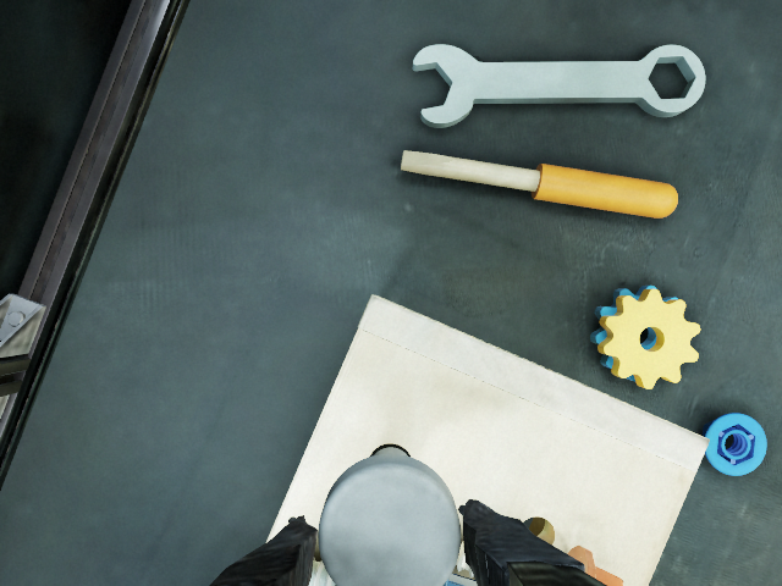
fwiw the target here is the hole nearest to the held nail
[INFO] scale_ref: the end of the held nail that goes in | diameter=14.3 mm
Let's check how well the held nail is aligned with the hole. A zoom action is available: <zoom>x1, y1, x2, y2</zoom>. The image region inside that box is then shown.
<zoom>320, 420, 460, 560</zoom>
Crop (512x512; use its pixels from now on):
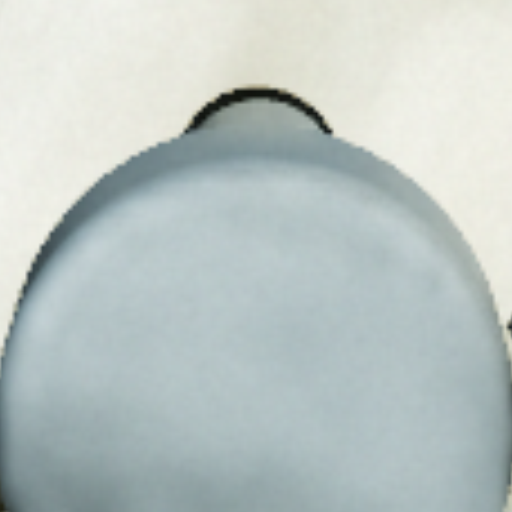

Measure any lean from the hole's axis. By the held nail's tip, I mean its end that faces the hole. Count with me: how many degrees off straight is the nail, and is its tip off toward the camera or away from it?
2.0 degrees, away from the camera.

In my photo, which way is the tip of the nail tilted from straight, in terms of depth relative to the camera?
Away from the camera

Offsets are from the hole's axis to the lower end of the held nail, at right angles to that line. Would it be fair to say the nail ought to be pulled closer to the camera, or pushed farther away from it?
pushed

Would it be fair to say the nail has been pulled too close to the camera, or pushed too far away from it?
pulled

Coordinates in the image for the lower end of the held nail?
(259, 178)

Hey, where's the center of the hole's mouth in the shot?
(257, 169)

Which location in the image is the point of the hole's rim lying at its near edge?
(256, 86)

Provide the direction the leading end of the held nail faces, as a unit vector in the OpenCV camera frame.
[0.00, 0.04, 1.00]

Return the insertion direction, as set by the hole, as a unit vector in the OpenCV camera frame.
[-0.01, 0.00, 1.00]

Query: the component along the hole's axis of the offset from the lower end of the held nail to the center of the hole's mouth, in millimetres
7.7

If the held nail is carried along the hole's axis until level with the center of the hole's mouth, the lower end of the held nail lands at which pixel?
(258, 151)

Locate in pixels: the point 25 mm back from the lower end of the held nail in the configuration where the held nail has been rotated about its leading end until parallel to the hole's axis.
(261, 282)
